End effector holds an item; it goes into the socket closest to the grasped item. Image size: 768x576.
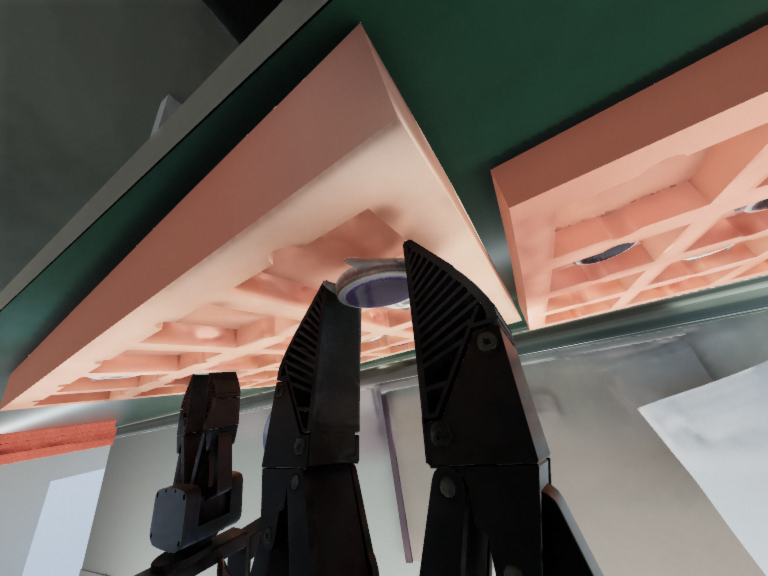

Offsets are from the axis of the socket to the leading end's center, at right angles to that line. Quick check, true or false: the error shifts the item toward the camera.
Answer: True
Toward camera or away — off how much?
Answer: 2.7 mm toward the camera.
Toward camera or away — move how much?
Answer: 2.7 mm away from the camera.
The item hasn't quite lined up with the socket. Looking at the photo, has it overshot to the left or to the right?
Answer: It has overshot to the right.
